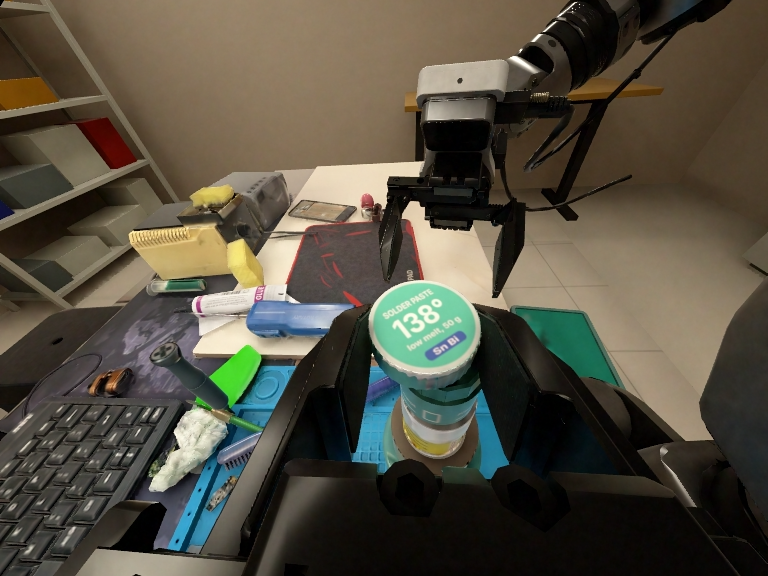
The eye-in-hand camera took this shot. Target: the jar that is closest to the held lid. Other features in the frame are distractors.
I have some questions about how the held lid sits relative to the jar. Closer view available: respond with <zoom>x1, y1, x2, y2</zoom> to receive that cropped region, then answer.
<zoom>310, 270, 540, 500</zoom>
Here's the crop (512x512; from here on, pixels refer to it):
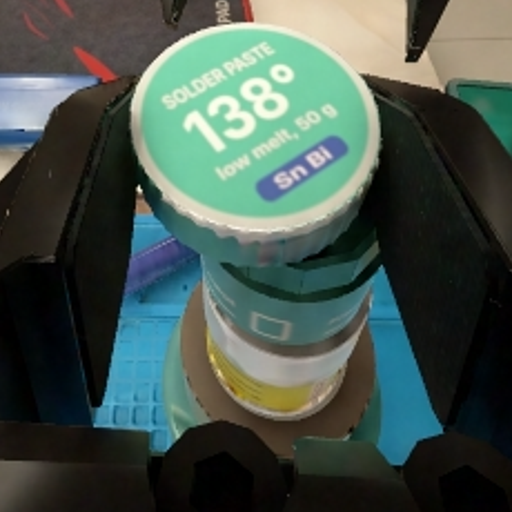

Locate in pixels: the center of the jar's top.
(295, 177)

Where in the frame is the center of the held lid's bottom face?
(248, 152)

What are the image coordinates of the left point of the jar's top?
(201, 162)

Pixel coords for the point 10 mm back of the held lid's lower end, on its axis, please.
(251, 119)

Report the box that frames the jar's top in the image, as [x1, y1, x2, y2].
[199, 103, 394, 271]

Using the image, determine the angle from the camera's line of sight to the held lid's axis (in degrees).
31

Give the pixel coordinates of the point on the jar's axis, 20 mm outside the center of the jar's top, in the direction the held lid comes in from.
(308, 100)

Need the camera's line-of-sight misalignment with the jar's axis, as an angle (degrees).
34

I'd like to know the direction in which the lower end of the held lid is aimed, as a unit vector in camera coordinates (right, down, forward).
[0.07, 0.66, 0.74]

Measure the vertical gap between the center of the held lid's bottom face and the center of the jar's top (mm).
5.4

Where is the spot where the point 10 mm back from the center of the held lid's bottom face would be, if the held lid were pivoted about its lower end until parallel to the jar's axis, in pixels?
(251, 114)

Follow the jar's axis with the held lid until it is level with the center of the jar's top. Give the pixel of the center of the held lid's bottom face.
(247, 171)

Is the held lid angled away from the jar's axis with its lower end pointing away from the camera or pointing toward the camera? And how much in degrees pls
5 deg away

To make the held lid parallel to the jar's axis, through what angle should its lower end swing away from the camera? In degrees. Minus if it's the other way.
-5

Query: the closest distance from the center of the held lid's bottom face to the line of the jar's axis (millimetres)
8.1
